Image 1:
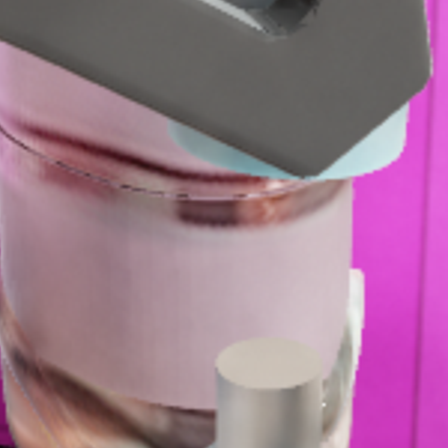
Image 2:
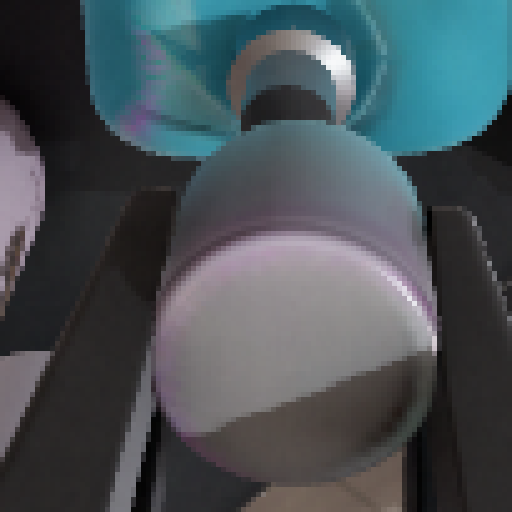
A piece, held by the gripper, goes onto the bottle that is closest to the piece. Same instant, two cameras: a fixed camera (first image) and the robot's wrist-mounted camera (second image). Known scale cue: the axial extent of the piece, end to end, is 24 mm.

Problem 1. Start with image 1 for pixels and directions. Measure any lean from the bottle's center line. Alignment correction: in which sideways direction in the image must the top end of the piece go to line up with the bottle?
Left

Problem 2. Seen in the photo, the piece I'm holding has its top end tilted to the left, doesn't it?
No

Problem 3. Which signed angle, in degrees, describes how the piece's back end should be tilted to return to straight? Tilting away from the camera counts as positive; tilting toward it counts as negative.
-2°

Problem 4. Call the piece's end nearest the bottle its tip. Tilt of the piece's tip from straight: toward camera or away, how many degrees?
Toward, 2°

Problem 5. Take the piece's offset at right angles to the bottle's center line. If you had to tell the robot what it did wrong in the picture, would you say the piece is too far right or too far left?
I'd say it's too far right.

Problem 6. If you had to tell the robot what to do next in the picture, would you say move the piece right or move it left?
I'd say move it left.

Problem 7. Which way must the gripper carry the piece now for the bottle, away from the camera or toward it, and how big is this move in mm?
Away from the camera, 1.2 mm.

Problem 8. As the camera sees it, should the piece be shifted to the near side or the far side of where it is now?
the far side

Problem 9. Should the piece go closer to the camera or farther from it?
Farther
